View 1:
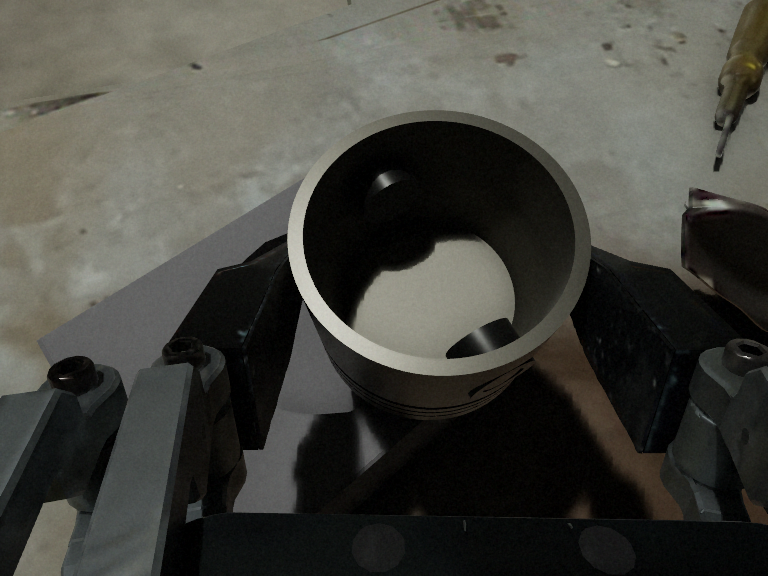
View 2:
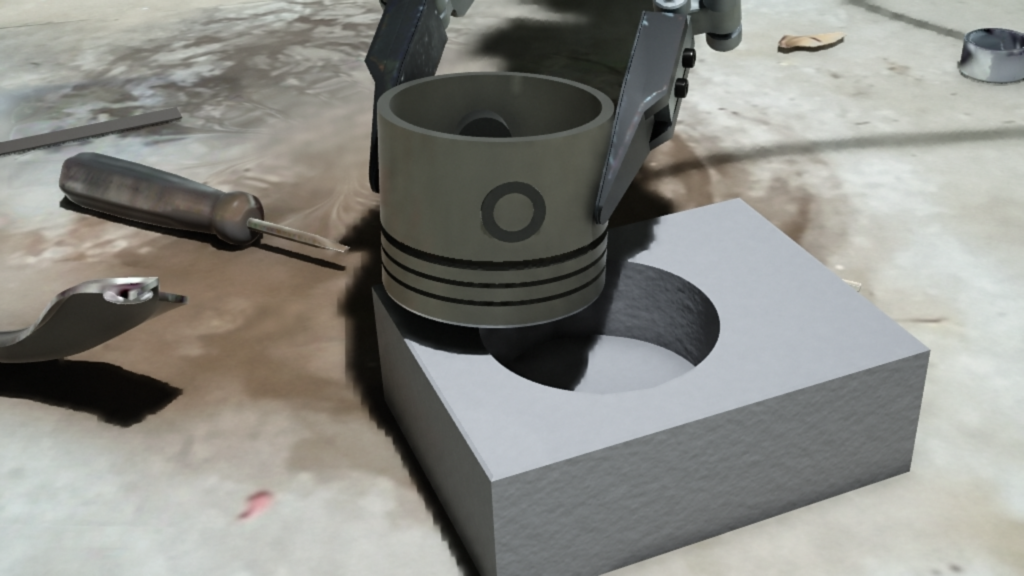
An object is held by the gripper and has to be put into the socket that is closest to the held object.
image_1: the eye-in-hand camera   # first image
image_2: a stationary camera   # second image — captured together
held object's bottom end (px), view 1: x=425, y=313
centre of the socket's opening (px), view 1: x=322, y=310
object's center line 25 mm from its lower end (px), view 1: x=430, y=278
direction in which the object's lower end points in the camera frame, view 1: [0.02, 0.40, 0.92]
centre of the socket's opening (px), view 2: x=598, y=320
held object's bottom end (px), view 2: x=493, y=278
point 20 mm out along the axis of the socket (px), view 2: x=598, y=256
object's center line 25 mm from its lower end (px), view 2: x=494, y=194
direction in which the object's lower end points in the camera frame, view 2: [-0.02, 0.90, 0.43]
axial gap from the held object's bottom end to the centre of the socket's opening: 5.9 mm
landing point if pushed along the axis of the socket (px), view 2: x=494, y=296
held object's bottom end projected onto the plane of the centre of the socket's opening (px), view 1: x=424, y=323
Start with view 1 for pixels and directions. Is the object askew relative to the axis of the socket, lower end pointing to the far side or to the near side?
far side
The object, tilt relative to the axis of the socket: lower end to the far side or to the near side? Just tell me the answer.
far side
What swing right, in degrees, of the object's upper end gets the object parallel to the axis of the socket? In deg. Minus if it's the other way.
1
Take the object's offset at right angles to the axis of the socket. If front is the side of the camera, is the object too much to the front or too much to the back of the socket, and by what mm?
Too much to the front, 6.1 mm.
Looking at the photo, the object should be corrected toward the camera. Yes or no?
No
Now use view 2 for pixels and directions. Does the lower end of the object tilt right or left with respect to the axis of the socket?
left
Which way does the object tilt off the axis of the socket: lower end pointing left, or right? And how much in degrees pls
3° left
